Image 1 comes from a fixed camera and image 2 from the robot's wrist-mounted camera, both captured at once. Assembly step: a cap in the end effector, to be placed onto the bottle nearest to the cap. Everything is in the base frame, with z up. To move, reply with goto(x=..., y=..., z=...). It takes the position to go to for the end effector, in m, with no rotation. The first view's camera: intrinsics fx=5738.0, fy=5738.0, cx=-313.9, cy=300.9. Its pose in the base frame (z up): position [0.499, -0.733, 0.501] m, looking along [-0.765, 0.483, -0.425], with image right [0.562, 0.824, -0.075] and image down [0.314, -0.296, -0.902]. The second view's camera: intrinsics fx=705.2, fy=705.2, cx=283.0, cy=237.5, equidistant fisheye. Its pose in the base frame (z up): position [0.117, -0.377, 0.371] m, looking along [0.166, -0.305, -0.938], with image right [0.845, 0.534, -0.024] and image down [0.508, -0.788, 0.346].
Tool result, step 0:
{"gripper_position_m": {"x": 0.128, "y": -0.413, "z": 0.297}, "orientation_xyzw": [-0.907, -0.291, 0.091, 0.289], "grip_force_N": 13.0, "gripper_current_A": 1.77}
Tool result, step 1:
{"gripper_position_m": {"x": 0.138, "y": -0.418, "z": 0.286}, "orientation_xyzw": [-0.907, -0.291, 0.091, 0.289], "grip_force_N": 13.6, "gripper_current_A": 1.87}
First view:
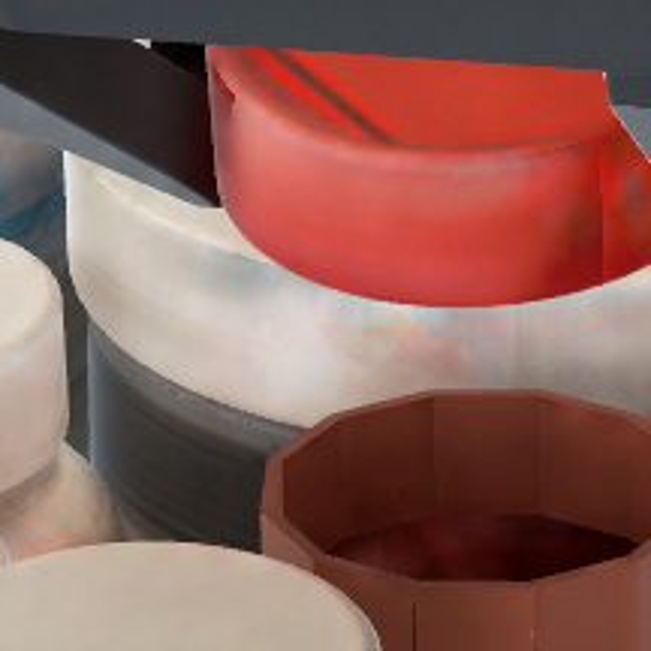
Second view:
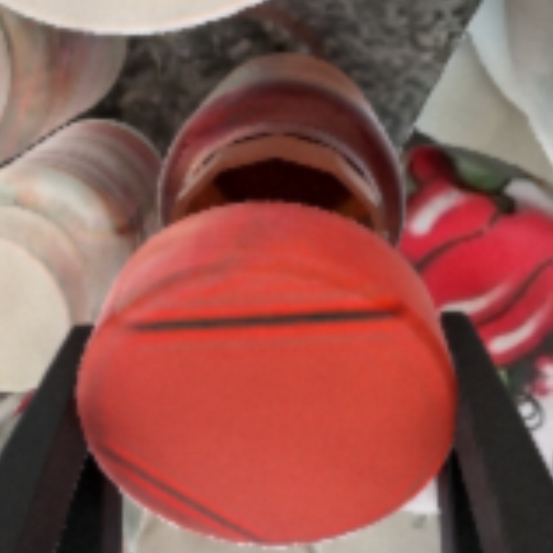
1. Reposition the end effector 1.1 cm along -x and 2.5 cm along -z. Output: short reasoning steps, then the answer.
Now at {"x": 0.138, "y": -0.418, "z": 0.286}
Move by {"x": -0.011, "y": 0.000, "z": -0.025}
x: 0.138 - 0.011 = 0.127
y: -0.418 + 0.000 = -0.418
z: 0.286 - 0.025 = 0.261
Final answer: goto(x=0.127, y=-0.418, z=0.261)

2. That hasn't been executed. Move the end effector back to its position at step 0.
goto(x=0.128, y=-0.413, z=0.297)

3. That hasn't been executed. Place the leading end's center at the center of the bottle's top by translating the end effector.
goto(x=0.137, y=-0.418, z=0.254)
